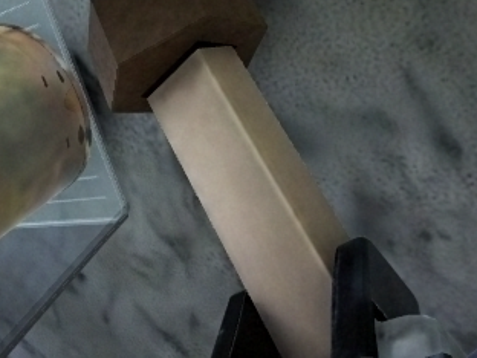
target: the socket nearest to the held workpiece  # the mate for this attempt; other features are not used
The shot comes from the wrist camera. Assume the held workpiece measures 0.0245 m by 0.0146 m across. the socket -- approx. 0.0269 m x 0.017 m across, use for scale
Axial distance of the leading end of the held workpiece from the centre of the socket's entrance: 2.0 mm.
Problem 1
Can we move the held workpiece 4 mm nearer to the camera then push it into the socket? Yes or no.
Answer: No. That move goes the wrong way. Swing the held workpiece's rear end 4 degrees to the left and 7 degrees nearer to the camera, pivoting on its leading end. Twist it 3 degrees clockwise, as seen from its rear end. Move the held workpiece 4 mm further from the camera. Then guide it straight in.
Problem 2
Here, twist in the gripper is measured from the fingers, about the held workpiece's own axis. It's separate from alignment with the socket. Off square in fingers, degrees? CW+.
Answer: -12°
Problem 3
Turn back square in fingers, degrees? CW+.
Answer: +12°
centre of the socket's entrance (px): [188, 71]
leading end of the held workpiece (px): [188, 72]
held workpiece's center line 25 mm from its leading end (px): [233, 151]
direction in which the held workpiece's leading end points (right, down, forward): [-0.45, -0.82, 0.36]
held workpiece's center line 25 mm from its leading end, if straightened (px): [226, 152]
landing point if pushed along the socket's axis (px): [185, 66]
